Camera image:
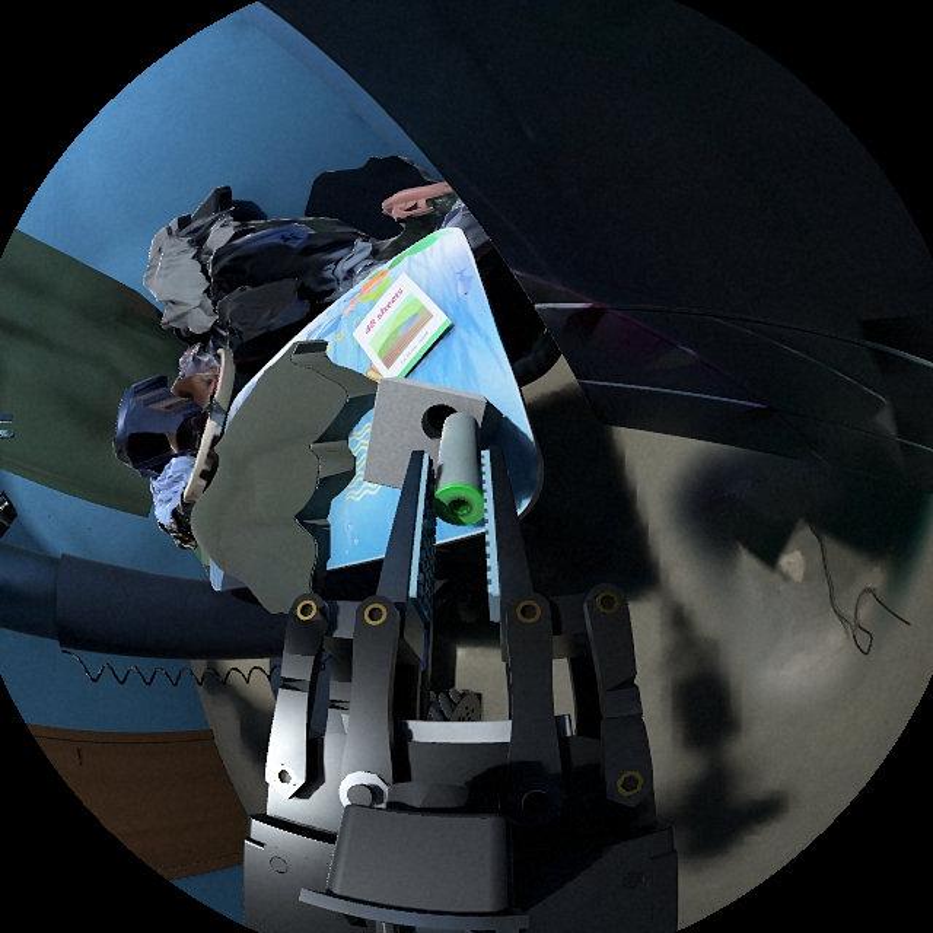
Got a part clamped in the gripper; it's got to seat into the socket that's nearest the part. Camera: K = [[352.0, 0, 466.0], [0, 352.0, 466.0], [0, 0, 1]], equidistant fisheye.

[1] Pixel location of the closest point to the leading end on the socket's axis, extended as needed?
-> (441, 425)

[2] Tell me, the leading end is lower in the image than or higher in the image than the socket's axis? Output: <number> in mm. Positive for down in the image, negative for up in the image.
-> 0.8

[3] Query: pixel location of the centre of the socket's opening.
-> (441, 423)

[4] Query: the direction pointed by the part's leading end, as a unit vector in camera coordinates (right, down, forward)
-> [0.01, -0.53, 0.85]

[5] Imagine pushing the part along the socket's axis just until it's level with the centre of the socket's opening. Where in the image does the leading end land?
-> (461, 424)

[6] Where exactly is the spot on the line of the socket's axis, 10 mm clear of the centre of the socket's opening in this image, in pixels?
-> (440, 426)

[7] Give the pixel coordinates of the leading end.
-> (461, 426)

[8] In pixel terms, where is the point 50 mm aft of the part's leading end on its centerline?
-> (458, 479)

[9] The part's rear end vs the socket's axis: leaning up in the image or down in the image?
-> Down

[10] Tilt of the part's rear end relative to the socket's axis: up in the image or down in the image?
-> Down

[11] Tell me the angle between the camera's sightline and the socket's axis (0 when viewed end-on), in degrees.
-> 9.4°
